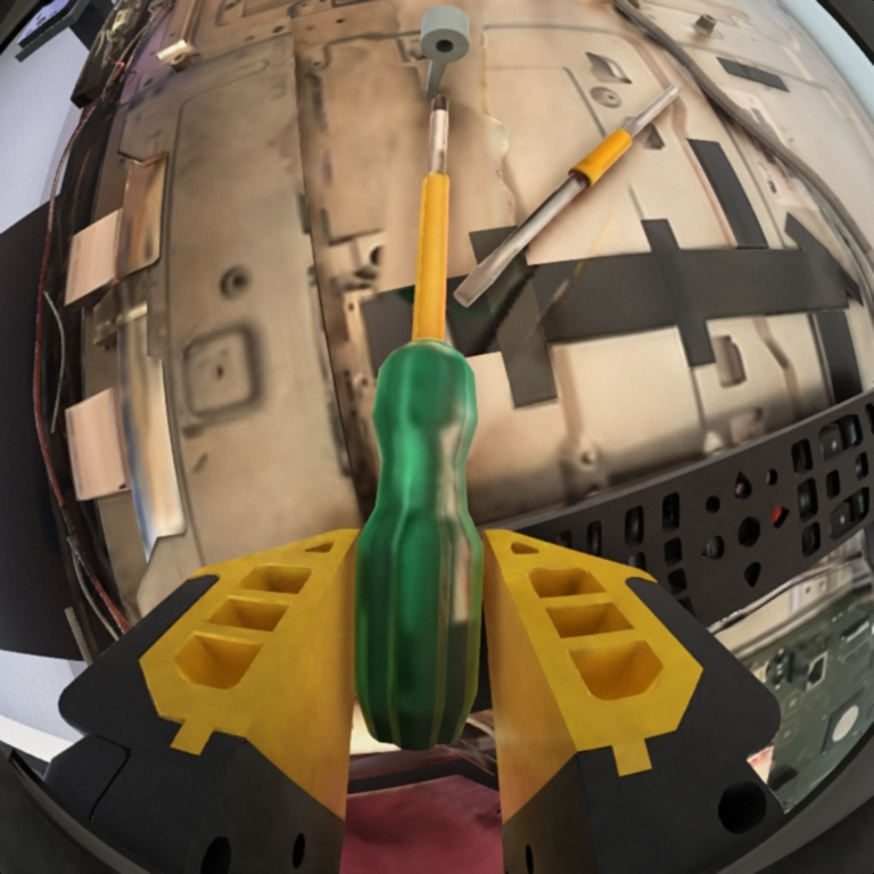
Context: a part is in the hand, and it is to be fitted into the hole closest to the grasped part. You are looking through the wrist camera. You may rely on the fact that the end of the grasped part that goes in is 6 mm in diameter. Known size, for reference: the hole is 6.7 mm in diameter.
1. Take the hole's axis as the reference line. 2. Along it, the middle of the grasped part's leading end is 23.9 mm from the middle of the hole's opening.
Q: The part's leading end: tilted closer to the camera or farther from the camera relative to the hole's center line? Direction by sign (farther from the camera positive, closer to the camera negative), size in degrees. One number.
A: 10
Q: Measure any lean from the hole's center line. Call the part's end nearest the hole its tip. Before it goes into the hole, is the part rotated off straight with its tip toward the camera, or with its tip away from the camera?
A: It's rotated with its tip away from the camera.
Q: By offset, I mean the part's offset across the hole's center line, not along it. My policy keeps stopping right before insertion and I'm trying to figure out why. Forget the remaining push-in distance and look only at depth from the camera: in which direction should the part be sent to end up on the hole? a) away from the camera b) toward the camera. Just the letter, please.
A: b
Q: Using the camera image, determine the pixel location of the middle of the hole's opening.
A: [444, 46]
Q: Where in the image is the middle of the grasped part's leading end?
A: [440, 96]
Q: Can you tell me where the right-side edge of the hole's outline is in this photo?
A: [453, 46]
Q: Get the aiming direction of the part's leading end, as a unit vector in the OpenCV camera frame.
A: [0.03, -0.98, 0.22]
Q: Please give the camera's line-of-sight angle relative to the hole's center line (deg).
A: 35 degrees
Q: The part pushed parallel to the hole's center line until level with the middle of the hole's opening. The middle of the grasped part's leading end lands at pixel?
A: [442, 59]
